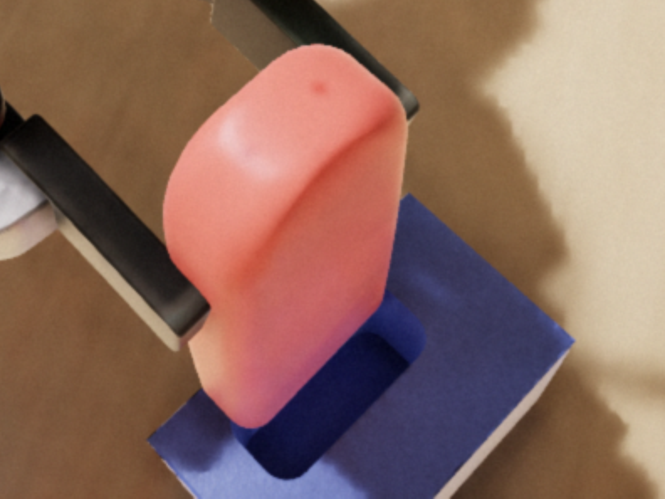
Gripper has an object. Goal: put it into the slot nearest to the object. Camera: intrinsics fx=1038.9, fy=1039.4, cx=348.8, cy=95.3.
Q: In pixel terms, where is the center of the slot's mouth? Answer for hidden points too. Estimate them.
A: (330, 377)
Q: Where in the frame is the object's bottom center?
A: (293, 333)
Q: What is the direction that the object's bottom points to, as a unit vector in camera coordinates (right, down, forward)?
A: [-0.04, 0.44, 0.90]
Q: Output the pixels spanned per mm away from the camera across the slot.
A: 4.7
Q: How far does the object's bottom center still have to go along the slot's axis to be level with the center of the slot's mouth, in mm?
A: Can't tell exactly from nearly end-on: about 0 to 14 mm. A look from the side would help.
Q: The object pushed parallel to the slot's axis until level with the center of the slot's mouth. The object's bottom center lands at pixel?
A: (294, 338)
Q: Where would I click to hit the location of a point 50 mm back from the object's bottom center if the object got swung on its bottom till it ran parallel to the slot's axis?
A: (280, 247)
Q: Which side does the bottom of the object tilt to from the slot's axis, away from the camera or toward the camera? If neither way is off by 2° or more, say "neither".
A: Away
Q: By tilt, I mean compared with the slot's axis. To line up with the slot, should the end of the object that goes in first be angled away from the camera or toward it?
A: toward
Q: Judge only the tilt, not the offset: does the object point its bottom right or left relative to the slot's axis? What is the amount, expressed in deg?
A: Left, 2°
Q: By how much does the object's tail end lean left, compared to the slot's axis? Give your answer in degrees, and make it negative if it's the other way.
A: -2
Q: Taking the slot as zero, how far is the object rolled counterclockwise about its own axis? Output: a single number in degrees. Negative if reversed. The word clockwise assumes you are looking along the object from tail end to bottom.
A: 1
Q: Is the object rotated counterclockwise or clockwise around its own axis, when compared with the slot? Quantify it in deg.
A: Counterclockwise, 1°
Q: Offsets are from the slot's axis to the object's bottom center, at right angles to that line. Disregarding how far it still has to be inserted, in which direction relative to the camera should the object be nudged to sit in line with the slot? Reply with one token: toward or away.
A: toward
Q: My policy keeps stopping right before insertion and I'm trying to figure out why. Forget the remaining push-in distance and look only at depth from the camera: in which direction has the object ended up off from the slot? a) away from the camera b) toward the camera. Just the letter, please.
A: a
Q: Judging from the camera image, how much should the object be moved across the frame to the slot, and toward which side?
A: 6.6 mm toward the right
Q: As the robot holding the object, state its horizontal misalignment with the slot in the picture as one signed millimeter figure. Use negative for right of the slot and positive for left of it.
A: +6.6 mm
